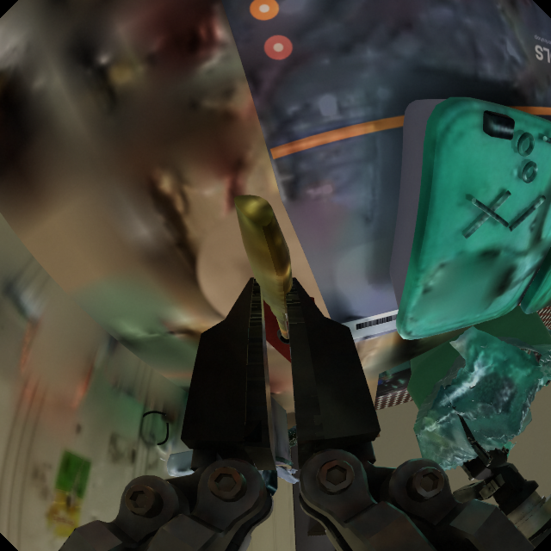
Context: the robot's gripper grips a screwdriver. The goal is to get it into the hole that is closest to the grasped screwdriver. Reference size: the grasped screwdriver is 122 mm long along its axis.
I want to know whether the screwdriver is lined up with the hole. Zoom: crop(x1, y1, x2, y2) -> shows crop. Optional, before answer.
crop(230, 270, 330, 370)
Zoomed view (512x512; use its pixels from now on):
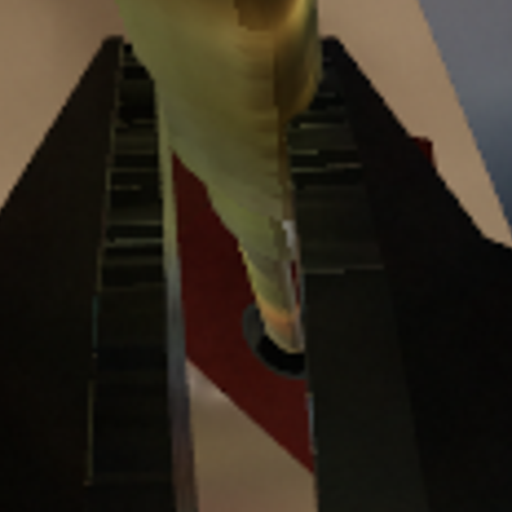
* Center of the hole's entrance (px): [282, 337]
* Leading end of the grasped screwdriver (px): [284, 332]
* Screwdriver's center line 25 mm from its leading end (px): [274, 285]
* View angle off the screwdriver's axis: 12°
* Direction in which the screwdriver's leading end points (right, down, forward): [0.08, 0.42, 0.90]
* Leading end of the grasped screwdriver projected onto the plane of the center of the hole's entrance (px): [284, 334]
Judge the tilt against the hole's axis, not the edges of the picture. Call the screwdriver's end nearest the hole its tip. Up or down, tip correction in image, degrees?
Up 6°
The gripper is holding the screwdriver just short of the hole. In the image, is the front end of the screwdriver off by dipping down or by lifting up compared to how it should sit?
down
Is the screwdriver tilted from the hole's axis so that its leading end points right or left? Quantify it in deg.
1° right
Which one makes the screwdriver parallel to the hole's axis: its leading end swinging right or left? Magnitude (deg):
1° left
